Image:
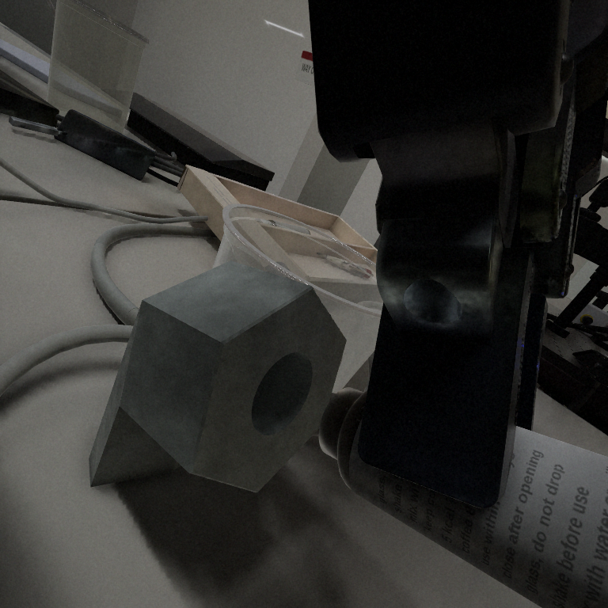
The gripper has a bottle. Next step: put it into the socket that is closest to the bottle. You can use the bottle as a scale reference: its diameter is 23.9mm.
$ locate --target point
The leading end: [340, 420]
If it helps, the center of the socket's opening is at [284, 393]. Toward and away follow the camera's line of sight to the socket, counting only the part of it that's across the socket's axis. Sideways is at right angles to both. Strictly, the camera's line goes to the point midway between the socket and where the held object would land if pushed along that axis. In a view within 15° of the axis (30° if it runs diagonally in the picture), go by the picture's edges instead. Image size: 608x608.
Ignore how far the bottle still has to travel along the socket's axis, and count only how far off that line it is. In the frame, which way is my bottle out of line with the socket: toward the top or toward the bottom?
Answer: top
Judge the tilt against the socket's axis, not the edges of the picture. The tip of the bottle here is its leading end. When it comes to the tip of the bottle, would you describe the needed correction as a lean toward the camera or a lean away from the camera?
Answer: Toward
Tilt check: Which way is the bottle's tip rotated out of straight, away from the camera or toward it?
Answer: The tip is rotated 7° away from the camera.
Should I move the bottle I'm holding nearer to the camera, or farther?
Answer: I should move it farther.
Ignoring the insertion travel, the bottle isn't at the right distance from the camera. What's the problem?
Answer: It's too close to the camera.
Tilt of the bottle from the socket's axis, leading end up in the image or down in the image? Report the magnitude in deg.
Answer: down, 4 degrees
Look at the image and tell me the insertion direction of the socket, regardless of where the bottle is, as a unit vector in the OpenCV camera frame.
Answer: [-0.76, -0.27, 0.59]
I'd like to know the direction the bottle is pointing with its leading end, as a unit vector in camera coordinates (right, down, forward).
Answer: [-0.73, -0.16, 0.66]
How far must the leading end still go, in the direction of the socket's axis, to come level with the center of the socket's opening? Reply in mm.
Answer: 21.3 mm
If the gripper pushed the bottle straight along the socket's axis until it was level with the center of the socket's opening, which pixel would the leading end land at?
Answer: [275, 383]
